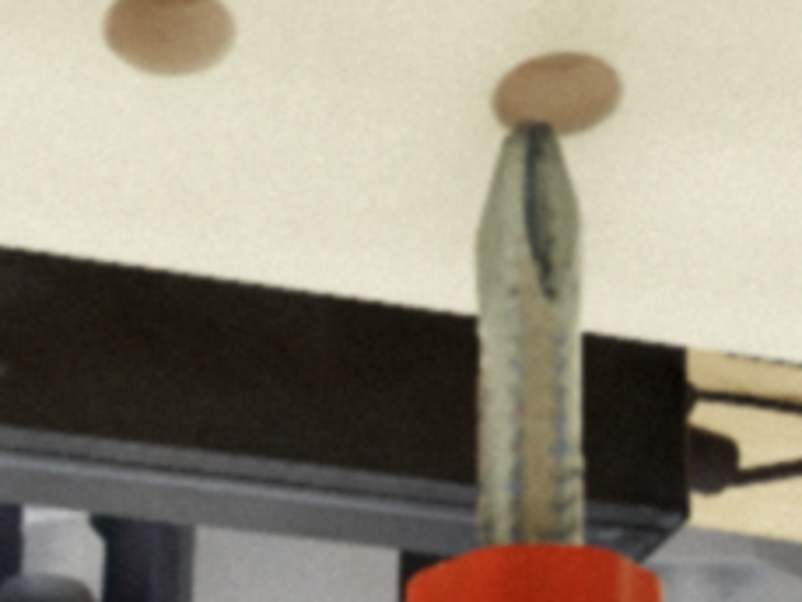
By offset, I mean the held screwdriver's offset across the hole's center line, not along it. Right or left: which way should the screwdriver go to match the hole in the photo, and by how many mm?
Right, 2.7 mm
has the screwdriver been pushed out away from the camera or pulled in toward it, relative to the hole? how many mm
pushed out away from the camera, 3.4 mm
